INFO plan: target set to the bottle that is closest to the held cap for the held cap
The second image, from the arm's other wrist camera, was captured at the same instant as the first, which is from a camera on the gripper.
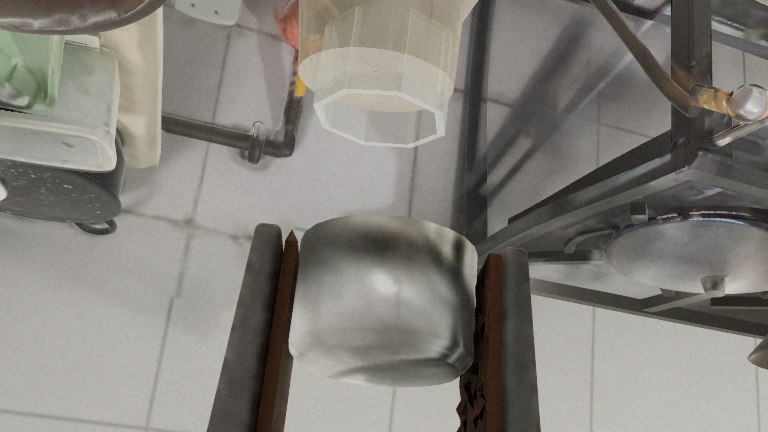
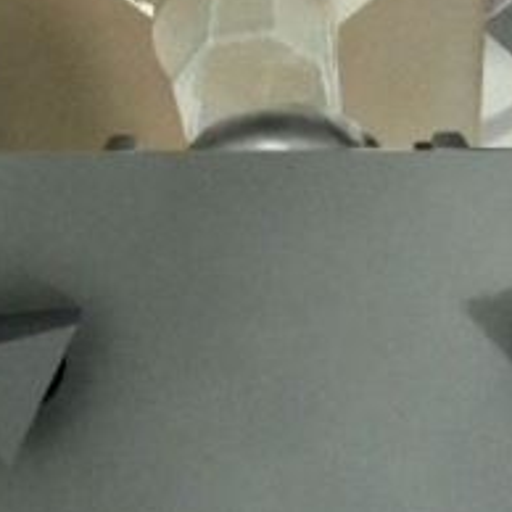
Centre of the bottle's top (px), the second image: [257, 102]
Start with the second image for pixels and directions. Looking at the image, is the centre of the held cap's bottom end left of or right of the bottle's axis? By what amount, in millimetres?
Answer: 4.0 mm right
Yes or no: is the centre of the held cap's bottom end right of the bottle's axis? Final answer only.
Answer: Yes
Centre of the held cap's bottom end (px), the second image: [286, 213]
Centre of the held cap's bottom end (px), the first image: [388, 252]
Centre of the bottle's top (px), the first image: [380, 121]
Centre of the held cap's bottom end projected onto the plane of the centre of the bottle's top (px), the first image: [403, 123]
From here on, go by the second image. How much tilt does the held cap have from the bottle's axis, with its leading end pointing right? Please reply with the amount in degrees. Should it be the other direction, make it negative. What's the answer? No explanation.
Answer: -1
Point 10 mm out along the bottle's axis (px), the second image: [255, 144]
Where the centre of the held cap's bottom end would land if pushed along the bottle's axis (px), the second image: [285, 101]
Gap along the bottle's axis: 24.2 mm
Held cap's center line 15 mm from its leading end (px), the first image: [381, 337]
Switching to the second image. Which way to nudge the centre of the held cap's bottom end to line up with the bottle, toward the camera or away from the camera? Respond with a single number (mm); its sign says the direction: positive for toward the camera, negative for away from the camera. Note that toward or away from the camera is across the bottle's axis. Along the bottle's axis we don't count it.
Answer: -0.3
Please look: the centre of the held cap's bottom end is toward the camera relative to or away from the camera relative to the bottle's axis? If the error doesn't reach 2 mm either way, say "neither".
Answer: neither
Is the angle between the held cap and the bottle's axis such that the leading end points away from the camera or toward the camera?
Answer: Away
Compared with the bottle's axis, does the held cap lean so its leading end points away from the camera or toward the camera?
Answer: Away
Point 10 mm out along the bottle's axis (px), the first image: [374, 172]
